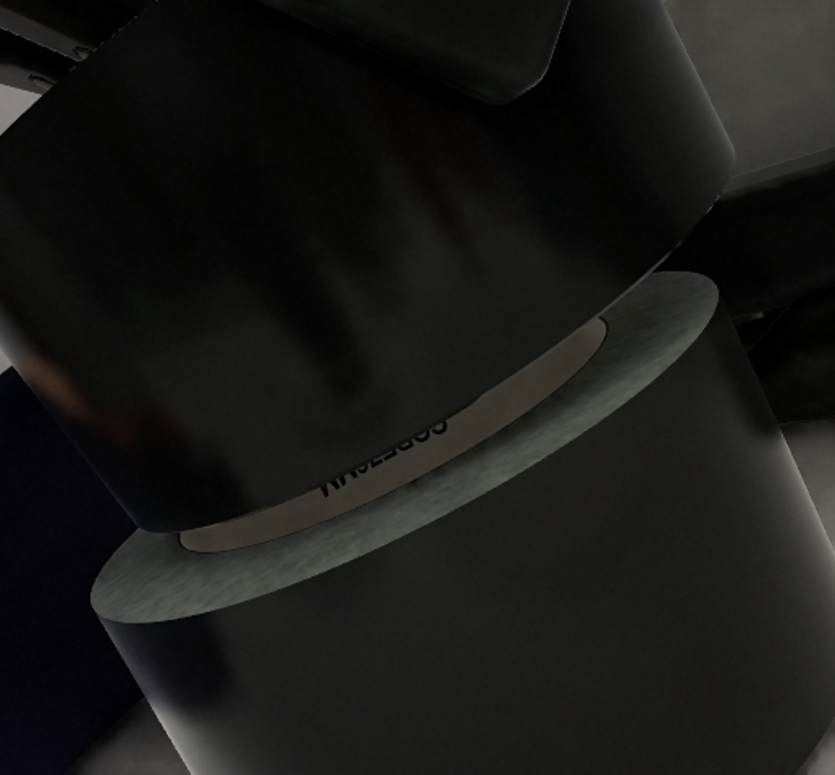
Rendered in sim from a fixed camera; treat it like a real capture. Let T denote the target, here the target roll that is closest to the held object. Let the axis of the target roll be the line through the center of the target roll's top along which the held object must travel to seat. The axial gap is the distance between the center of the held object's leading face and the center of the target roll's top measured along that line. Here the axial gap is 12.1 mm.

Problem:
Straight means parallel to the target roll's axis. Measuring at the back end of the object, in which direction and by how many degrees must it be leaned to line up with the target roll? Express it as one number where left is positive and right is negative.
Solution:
-5.4°

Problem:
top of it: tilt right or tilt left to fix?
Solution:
right

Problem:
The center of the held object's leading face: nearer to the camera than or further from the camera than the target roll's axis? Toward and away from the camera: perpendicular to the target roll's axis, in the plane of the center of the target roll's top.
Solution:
further
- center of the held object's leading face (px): [402, 324]
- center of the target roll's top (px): [383, 420]
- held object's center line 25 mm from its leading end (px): [325, 203]
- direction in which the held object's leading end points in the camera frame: [0.55, 0.81, 0.21]
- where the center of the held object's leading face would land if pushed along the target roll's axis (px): [433, 384]
